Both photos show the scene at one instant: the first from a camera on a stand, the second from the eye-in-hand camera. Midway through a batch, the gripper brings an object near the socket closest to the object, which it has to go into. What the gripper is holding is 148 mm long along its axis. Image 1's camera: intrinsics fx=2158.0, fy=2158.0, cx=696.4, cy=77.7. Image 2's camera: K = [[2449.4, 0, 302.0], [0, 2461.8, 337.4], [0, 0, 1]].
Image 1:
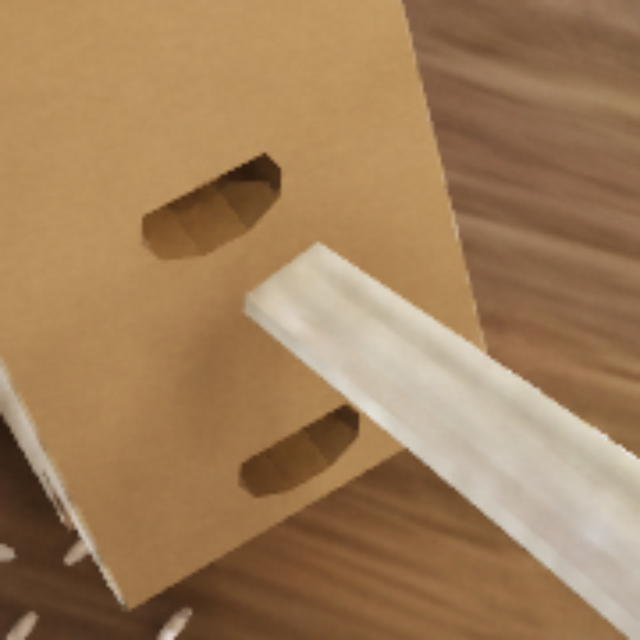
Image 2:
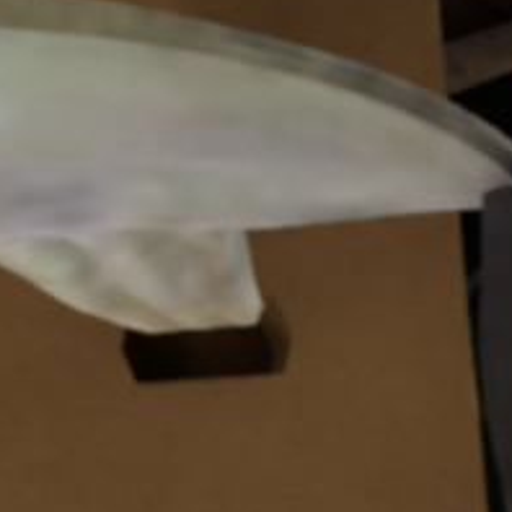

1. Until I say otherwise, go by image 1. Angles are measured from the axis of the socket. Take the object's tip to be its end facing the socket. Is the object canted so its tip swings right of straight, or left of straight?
Left
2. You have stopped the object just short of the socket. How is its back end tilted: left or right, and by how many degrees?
Right, 12°
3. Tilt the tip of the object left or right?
Right
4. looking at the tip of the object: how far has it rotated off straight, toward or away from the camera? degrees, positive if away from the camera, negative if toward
+4°
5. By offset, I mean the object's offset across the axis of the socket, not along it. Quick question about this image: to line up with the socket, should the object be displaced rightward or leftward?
It should be displaced leftward.
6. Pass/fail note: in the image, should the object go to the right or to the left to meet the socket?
To the left
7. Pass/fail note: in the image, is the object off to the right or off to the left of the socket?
Off to the right
